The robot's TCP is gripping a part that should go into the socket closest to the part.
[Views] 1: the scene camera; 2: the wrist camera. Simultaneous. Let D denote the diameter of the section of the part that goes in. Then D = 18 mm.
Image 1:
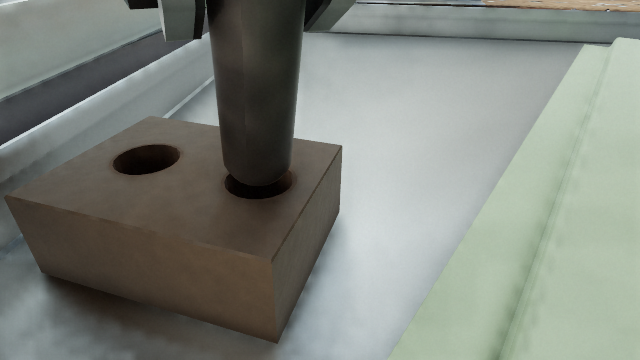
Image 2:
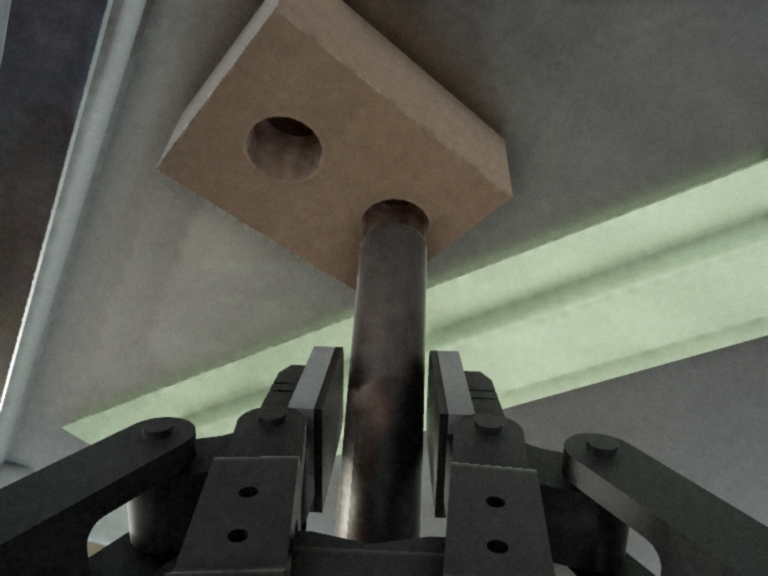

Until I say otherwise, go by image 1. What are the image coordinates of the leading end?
[257, 165]

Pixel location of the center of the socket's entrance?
[259, 179]

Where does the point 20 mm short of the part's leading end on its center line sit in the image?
[257, 105]

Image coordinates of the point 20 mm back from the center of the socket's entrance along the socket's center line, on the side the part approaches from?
[253, 111]

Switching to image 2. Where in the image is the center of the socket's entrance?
[395, 226]

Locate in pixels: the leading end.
[393, 237]

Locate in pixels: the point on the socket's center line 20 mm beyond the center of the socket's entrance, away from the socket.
[392, 277]

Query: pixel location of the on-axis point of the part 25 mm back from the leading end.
[389, 321]

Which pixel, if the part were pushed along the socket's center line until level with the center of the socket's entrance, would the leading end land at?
[394, 226]

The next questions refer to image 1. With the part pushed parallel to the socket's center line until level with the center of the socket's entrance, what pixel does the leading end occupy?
[259, 179]

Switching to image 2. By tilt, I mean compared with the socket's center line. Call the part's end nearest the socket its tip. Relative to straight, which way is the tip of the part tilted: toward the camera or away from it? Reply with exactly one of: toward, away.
toward

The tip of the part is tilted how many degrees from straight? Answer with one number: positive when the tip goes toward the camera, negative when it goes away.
+16°
